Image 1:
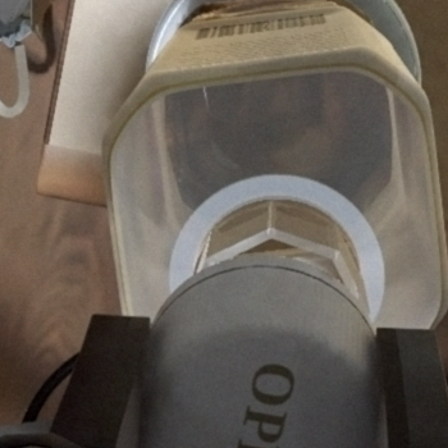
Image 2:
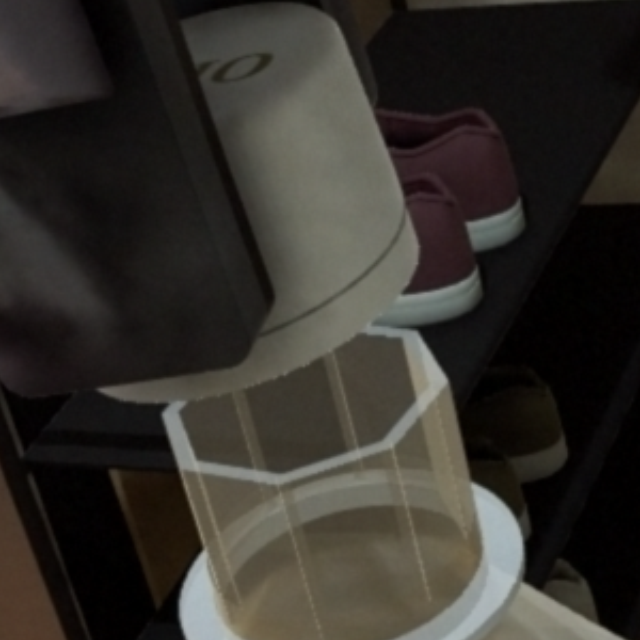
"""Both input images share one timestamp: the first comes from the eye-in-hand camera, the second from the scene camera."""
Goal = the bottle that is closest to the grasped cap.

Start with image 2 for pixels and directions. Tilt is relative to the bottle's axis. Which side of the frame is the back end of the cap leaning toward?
Left

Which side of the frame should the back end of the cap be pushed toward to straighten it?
Right

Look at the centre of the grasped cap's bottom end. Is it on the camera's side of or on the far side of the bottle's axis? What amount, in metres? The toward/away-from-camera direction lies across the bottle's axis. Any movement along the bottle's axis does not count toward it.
0.003 m to the far side

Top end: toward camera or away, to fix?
toward

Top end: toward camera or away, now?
away

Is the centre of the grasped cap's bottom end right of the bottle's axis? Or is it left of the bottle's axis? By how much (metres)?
0.002 m left

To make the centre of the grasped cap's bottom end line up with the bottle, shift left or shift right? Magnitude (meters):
0.002 m right
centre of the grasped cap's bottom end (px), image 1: (261, 365)
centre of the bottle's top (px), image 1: (275, 320)
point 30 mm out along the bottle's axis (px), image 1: (273, 401)
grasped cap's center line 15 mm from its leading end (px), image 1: (259, 419)
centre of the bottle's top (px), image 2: (302, 397)
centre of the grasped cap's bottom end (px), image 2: (247, 301)
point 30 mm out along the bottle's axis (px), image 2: (217, 82)
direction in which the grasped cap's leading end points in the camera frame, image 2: [0.32, 0.80, 0.51]
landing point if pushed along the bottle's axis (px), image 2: (272, 389)
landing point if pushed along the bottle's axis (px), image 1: (263, 342)
